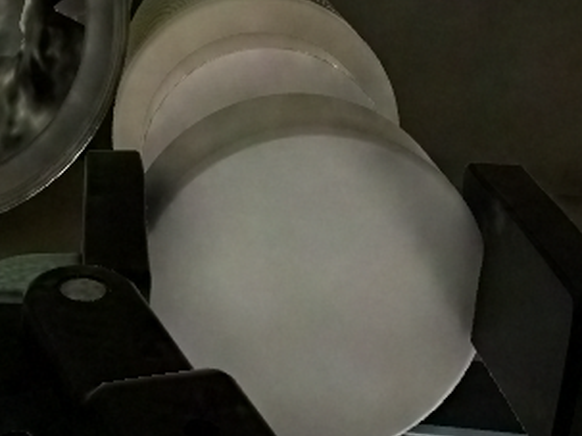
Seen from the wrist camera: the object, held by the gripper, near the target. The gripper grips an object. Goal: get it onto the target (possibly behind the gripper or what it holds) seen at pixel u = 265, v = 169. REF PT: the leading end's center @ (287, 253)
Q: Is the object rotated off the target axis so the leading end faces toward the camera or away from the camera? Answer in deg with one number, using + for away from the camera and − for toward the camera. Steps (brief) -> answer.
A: If it were straight, the object would be seen about 21° from end-on
It's seen about 25° from end-on
Its back end leans 25 - 21 = 4° away from the camera, so its leading end points toward the camera
So: -4

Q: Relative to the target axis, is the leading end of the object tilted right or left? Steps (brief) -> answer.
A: Leading end at (287, 253)
10 mm back along its center line: (299, 283)
If it were straight, that would be at (295, 279)
The difference has a component of 2.8 px right
At about 7.63 px/mm, that's 2.8 / 7.63 = 0.4 mm
Its back end leans asin(0.4 / 10) = 2° that way, so its leading end points left
So: left

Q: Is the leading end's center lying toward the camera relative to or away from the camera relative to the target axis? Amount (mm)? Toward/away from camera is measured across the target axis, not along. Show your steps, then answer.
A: Leading end at (287, 253), target at (265, 169)
Gap along the axis ≈ 29.4 mm
Pushed straight on, it lands at (268, 191)
Its miss has a component of 21.3 px away from the camera
Scale that way ≈ 5.92 px/mm
Offset = 21.3 / 5.92 = 3.6 mm
So: away, 3.6 mm
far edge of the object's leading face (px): (332, 398)
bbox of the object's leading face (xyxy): [120, 92, 454, 404]
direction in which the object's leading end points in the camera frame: [0.01, -0.22, 0.97]
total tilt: 5 deg
